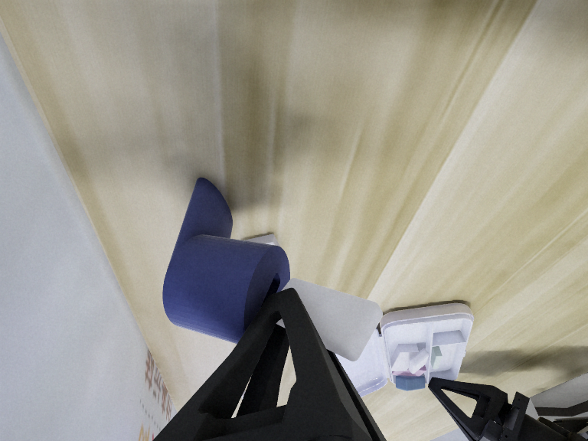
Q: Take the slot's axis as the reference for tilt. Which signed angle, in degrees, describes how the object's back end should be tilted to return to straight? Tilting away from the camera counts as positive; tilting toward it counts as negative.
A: +26.3°
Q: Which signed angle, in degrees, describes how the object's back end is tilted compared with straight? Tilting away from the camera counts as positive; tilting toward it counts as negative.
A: -26.3°
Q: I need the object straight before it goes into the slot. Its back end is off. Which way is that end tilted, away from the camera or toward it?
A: Toward the camera.
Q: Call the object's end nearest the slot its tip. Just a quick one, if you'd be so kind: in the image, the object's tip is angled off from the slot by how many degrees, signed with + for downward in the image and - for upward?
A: -6.0°
